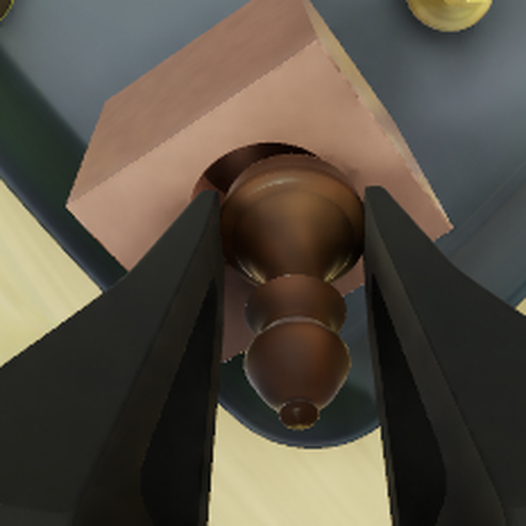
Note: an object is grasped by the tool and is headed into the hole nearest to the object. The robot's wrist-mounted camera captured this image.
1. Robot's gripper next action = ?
Tilt the object's rear end 4 degrees right, pivoting on its leading end. Shift the object 4.3 mm left and 1.2 mm away from the camera. Then push it straight in.
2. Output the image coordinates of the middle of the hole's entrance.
(268,211)
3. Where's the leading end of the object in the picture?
(292,212)
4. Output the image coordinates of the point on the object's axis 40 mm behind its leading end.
(297,368)
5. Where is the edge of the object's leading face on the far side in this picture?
(300,266)
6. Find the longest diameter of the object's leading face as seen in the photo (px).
138 px
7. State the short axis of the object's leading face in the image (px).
116 px
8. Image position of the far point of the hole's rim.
(278,272)
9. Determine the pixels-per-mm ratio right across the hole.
5.5
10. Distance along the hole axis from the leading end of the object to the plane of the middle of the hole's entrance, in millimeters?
3.2 mm
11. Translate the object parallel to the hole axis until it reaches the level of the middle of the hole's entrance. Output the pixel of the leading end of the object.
(290,202)
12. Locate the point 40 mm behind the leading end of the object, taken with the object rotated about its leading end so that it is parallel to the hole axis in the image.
(322,369)
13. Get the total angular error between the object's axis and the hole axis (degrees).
5 degrees
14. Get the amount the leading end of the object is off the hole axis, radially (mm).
4.5 mm
